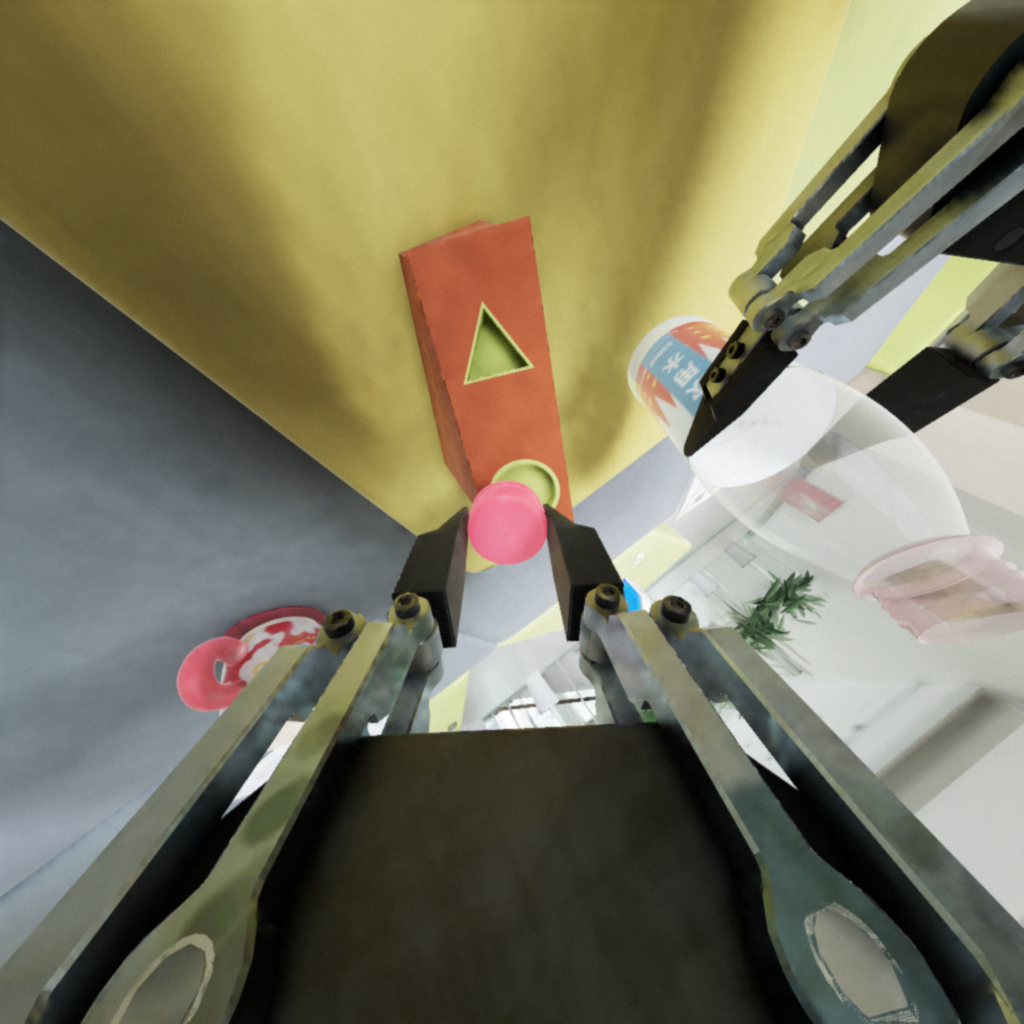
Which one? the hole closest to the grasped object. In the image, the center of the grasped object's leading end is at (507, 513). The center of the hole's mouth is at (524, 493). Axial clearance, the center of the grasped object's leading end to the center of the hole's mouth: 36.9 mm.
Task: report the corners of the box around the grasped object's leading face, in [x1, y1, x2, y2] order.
[471, 480, 542, 544]

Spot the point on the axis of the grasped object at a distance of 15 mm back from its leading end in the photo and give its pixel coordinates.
(507, 530)

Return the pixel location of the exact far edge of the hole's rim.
(526, 520)

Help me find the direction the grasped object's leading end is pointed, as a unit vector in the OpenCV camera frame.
[-0.04, -0.44, 0.90]

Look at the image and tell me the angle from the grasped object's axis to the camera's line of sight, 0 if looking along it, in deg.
27°

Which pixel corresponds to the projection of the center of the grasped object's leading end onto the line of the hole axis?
(529, 525)

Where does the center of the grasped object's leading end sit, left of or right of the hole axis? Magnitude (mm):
left, 9.7 mm

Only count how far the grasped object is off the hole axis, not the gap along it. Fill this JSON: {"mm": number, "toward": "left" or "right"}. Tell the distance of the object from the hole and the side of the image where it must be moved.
{"mm": 9.7, "toward": "right"}

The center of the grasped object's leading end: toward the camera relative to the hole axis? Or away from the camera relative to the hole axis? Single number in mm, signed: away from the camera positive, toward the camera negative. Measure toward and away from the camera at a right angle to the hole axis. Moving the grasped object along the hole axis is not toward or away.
-7.0

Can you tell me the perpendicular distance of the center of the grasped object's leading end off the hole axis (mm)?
12.0 mm
